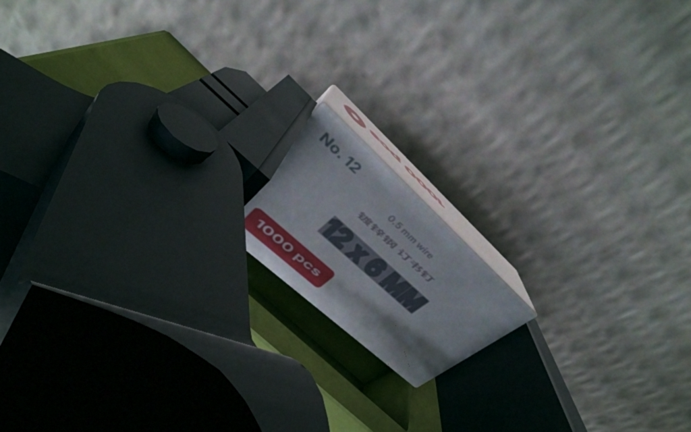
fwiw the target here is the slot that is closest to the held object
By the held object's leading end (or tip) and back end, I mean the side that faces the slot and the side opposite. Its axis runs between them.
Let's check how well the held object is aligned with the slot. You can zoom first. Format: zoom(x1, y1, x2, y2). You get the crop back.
zoom(110, 22, 520, 432)
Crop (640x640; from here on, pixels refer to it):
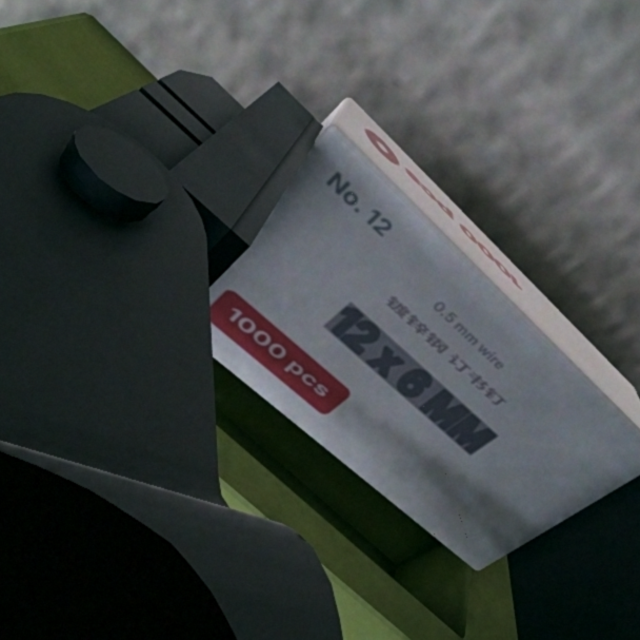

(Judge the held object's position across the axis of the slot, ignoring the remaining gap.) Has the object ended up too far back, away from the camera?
Yes

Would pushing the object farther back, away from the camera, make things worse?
Yes

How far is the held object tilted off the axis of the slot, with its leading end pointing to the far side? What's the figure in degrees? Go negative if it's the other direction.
-6

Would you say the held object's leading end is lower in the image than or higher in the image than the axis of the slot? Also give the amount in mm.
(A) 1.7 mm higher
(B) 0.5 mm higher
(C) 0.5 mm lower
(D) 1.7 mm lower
A

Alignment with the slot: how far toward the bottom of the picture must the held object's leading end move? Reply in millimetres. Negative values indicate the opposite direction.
1.7

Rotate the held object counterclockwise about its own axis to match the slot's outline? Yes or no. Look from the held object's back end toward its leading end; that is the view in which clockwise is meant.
no

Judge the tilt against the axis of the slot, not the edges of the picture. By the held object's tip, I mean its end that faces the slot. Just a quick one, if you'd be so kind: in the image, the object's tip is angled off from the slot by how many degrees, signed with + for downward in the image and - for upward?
+3°
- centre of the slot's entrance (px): [322, 443]
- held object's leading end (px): [337, 417]
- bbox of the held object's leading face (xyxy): [152, 257, 477, 574]
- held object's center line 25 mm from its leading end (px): [478, 304]
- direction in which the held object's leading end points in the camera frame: [-0.70, 0.61, 0.38]
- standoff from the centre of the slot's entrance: 3.9 mm
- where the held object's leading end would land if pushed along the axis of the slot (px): [318, 430]
